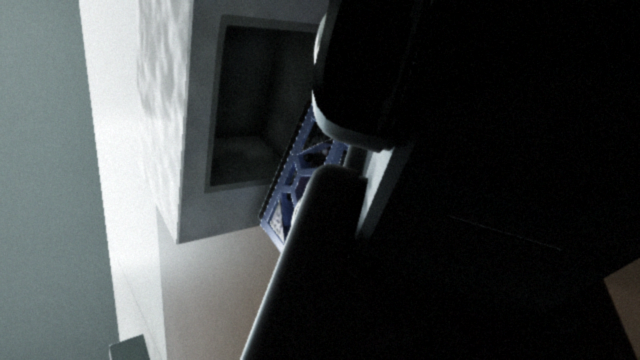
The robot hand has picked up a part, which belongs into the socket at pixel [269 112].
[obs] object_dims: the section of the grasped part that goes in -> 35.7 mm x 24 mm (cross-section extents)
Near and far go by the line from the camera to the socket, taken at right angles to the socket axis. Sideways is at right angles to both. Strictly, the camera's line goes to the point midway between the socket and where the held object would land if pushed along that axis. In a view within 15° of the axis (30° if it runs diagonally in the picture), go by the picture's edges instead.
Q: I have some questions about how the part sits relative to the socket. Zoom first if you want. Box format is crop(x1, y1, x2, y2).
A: crop(190, 0, 530, 340)
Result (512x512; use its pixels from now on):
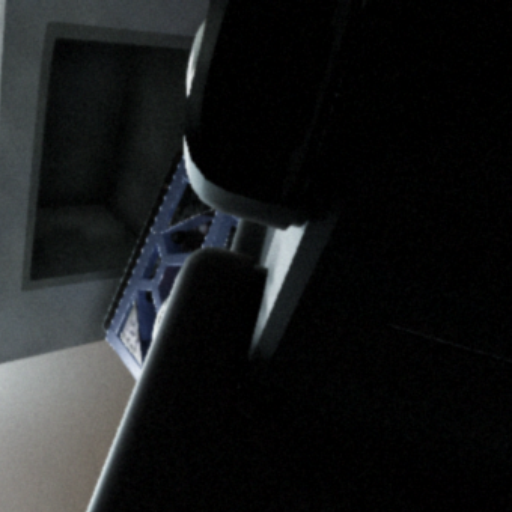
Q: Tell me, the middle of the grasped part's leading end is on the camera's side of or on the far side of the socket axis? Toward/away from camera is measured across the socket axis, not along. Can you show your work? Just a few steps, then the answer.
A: Leading end at [183, 247], socket at [119, 169]
Gap along the axis ≈ 1.0 mm
Pushed straight in, it lands at [180, 244]
Its miss has a component of 94.7 px away from the camera
Scale that way ≈ 4.44 px/mm
Offset = 94.7 / 4.44 = 21.3 mm
So: far side
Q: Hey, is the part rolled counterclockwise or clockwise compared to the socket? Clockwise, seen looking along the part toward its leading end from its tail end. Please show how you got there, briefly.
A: Across its leading end, its midline runs from [146, 326] to [225, 157]
Matched to the socket, that would run from [163, 324] to [208, 155]
So it's rolled about 13° clockwise
So: clockwise
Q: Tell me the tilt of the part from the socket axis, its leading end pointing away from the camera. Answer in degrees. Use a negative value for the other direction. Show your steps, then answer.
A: If it were straight, the part would be seen about 48° from end-on
It's seen about 48° from end-on
Its tail end leans 48 - 48 = 0°
So: 0
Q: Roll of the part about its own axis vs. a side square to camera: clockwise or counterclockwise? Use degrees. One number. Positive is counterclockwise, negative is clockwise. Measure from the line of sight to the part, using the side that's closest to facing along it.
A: 26
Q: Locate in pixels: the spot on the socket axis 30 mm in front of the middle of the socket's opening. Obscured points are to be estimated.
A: [243, 277]
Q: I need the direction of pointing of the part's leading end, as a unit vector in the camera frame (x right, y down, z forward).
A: [-0.57, -0.53, 0.63]
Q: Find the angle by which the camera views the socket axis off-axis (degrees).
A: 38
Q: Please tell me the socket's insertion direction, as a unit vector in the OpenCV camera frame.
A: [-0.56, -0.53, 0.63]
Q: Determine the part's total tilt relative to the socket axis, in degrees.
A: 0
